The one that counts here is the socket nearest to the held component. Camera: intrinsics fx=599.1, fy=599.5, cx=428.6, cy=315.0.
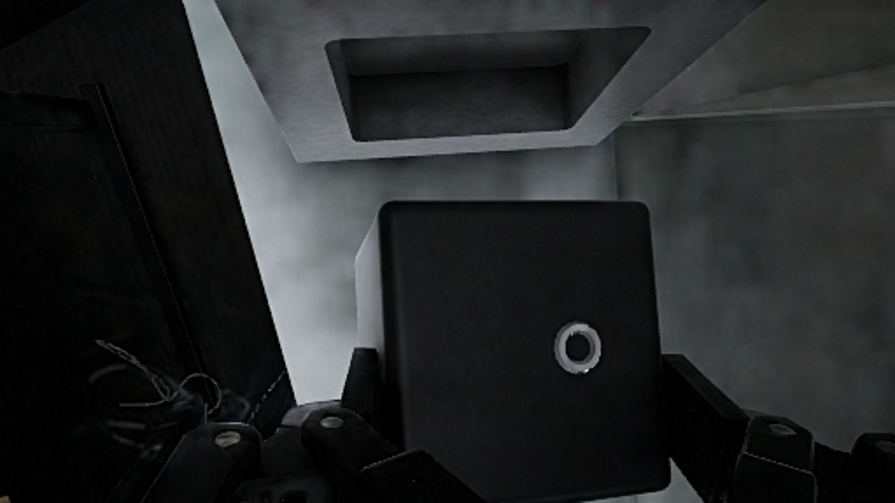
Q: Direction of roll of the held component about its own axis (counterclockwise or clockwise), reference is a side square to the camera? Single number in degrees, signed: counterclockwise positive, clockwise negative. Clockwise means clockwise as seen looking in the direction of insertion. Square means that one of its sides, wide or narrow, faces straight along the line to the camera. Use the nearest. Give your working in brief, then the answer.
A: Across its leading end, its midline runs from [361, 230] to [592, 227]
Square to the camera, that would run from [363, 239] to [608, 217]
So it's rolled about 21° clockwise
So: -21
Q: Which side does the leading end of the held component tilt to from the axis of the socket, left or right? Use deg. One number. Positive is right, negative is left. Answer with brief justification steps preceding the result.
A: Leading end at [483, 228]
50 mm back along its center line: [495, 392]
If it were straight, that would be at [496, 391]
The difference has a component of 1.2 px left
At about 3.31 px/mm, that's 1.2 / 3.31 = 0.4 mm
Its rear end leans asin(0.4 / 50) = 0° that way
So: 0
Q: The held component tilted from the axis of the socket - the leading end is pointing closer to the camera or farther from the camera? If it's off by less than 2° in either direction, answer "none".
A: Farther
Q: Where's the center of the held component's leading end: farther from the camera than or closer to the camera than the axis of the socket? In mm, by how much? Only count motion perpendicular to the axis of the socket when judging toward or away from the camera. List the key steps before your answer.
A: Leading end at [483, 228], socket at [475, 95]
Gap along the axis ≈ 35.7 mm
Pushed straight in, it lands at [473, 113]
Its miss has a component of 17.5 px farther from the camera
Scale that way ≈ 1.19 px/mm
Offset = 17.5 / 1.19 = 14.7 mm
So: 14.7 mm farther
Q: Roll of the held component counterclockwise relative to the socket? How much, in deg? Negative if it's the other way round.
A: -10
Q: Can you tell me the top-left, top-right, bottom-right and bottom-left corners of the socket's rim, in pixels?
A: [324, 39], [669, 25], [568, 130], [345, 143]
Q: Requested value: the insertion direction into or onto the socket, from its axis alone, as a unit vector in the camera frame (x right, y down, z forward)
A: [-0.08, -1.00, 0.01]
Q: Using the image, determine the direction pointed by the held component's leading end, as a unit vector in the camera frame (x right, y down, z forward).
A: [-0.07, -1.00, 0.07]
